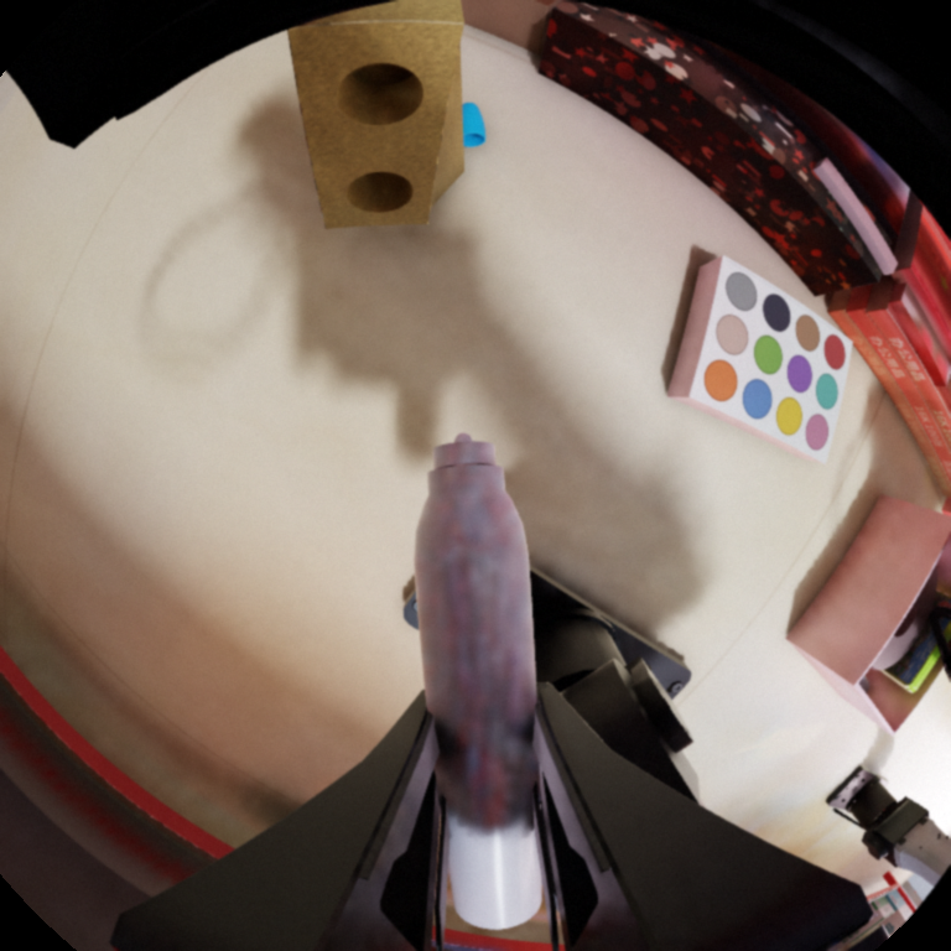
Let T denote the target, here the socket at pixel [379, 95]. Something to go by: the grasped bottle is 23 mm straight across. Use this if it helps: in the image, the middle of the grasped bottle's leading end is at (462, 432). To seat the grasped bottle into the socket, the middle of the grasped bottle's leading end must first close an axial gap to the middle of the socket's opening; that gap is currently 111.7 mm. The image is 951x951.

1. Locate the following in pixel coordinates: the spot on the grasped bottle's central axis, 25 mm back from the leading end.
(471, 555)
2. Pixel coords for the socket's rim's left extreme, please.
(336, 99)
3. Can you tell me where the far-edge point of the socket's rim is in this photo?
(381, 125)
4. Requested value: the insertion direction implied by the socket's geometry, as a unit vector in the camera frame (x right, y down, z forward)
[-0.08, -1.00, 0.04]
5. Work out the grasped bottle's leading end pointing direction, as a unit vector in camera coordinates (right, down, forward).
[-0.07, -0.99, 0.13]
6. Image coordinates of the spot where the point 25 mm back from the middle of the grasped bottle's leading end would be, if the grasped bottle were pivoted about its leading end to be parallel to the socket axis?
(472, 554)
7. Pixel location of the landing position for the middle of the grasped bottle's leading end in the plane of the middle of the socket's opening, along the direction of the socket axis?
(438, 84)
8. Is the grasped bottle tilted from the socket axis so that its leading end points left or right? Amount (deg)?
right, 1°
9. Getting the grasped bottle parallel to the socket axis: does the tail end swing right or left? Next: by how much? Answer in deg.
right, 1°
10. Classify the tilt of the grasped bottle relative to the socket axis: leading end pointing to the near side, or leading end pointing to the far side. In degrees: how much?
far side, 5°
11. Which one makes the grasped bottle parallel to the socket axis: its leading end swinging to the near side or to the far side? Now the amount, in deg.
near side, 5°
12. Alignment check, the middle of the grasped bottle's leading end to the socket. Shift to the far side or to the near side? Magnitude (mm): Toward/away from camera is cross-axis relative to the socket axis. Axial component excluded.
far side, 4.0 mm
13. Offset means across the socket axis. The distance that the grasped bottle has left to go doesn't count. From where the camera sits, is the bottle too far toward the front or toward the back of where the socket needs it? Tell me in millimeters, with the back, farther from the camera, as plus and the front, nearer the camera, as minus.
-4.0 mm
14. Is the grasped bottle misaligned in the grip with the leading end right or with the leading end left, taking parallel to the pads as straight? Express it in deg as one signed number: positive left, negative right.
0
